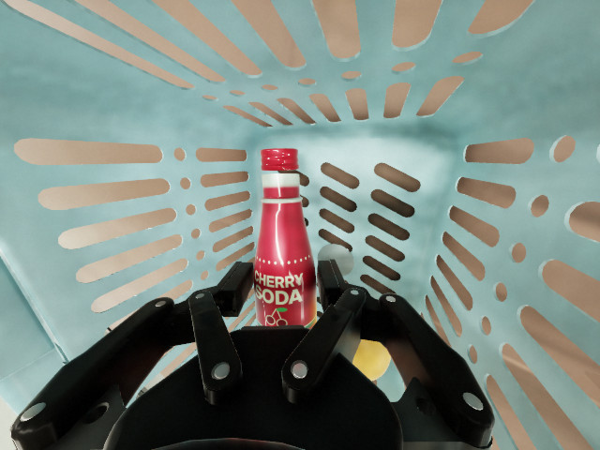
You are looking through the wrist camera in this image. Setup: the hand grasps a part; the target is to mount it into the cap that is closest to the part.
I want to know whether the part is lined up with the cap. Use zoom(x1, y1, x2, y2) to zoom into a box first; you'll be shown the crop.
zoom(200, 120, 380, 300)
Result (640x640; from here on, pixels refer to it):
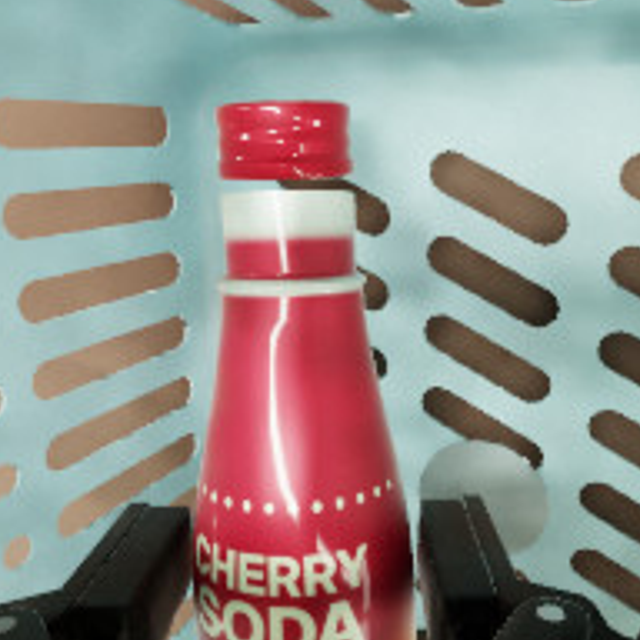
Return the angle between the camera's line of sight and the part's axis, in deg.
86°
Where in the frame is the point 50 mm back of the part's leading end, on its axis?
(298, 417)
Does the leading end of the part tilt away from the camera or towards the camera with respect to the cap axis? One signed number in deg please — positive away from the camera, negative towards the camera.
8
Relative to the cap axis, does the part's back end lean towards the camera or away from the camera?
Towards
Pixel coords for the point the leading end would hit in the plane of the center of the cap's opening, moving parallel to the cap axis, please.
(287, 180)
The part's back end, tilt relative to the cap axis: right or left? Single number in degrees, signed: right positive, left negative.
-1
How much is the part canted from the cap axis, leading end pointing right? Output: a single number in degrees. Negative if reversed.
1
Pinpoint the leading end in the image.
(288, 195)
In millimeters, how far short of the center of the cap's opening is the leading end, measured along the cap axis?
3.1 mm
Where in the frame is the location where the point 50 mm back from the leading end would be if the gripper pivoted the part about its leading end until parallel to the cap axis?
(300, 408)
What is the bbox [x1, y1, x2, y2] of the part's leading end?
[221, 190, 353, 199]
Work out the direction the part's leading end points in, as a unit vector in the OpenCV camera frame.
[-0.02, -0.98, -0.20]
